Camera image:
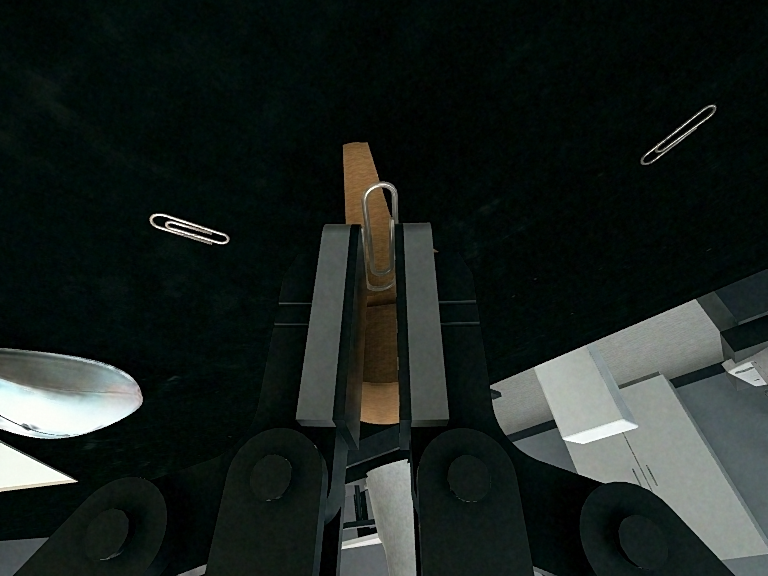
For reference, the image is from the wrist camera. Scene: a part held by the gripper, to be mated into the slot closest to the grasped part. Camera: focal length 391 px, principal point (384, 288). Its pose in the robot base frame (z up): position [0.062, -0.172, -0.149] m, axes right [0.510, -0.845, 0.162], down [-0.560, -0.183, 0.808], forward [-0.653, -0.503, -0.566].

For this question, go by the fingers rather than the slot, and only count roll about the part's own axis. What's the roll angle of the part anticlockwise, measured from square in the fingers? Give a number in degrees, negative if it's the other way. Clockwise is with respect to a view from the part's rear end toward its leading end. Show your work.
Across its leading end, its midline runs from (368, 292) to (395, 286)
Square in the fingers, that would run from (368, 289) to (396, 289)
So it's rolled about 16° anticlockwise
Final answer: 16
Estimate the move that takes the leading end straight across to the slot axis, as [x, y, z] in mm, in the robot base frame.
[0.2, -0.3, -2.8]
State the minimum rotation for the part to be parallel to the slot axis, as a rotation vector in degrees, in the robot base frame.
[3, -5, 0]
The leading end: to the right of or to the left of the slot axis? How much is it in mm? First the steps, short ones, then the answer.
Leading end at (382, 289), slot at (382, 299)
Gap along the axis ≈ 8.5 mm
Pushed straight in, it lands at (382, 309)
Its miss has a component of 0.3 px to the right
Scale that way ≈ 3.98 px/mm
Offset = 0.3 / 3.98 = 0.1 mm
Final answer: Right, 0.1 mm
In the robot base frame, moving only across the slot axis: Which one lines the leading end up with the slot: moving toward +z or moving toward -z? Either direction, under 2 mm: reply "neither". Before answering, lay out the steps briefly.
Move to the right ≈ -0.1 mm, along [0.52, -0.84, 0.14]
Move away from the viewer ≈ 2.8 mm, along [0.07, -0.12, -0.99]
z: -0.1 × 0.14 + 2.8 × -0.99 = -2.8 mm
Final answer: -z
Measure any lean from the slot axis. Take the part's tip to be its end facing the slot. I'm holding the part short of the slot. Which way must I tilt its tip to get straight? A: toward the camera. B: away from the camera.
B
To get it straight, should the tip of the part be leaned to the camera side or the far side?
Lean it 5° to the far side.
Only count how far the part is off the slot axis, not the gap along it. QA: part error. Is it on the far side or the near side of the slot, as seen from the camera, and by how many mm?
Near side, 2.8 mm
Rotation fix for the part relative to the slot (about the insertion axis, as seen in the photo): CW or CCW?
CW
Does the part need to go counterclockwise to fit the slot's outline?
No
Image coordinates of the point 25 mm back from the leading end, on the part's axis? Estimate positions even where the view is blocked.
(377, 202)
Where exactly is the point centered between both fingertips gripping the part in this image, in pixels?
(379, 280)
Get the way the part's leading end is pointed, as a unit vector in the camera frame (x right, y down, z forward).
[0.03, 0.64, 0.76]
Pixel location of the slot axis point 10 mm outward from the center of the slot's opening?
(381, 276)
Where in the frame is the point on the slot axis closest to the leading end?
(381, 280)
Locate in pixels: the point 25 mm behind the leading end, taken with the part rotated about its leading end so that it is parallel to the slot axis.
(380, 210)
